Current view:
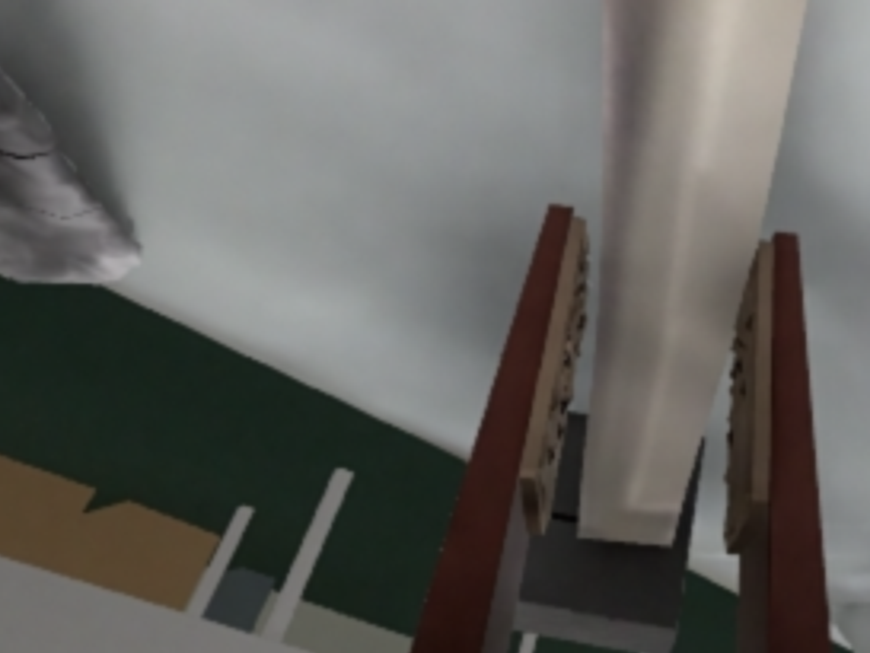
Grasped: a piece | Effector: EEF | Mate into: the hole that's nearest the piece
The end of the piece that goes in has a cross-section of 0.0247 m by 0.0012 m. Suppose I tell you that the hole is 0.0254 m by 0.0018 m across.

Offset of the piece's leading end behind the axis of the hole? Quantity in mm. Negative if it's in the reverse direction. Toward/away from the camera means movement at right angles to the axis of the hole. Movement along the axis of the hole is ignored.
-4.3
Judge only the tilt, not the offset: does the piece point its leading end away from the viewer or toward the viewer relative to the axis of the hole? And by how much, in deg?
Toward, 2 degrees
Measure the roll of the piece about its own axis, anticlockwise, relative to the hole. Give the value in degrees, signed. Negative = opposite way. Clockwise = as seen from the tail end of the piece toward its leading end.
4
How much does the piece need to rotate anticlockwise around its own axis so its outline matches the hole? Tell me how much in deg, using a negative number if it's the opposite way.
-4
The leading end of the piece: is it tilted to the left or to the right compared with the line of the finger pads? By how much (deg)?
0 degrees
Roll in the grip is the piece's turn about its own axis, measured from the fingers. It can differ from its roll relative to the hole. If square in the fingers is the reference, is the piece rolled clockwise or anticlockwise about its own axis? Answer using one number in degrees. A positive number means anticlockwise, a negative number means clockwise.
0
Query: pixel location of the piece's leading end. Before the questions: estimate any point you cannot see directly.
[625, 540]
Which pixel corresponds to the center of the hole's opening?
[596, 523]
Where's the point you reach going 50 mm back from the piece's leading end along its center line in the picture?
[636, 459]
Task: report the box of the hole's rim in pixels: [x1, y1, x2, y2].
[549, 511, 643, 535]
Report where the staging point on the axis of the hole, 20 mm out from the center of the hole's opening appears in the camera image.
[596, 496]
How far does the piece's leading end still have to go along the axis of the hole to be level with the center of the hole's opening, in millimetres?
Unclear at this size: probably 0 to 11 mm. A closer look would settle it.
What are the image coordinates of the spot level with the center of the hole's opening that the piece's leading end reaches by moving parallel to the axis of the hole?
[625, 540]
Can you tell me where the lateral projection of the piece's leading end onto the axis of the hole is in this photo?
[596, 523]
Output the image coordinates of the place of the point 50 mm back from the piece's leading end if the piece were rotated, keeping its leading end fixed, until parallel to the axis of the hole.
[632, 466]
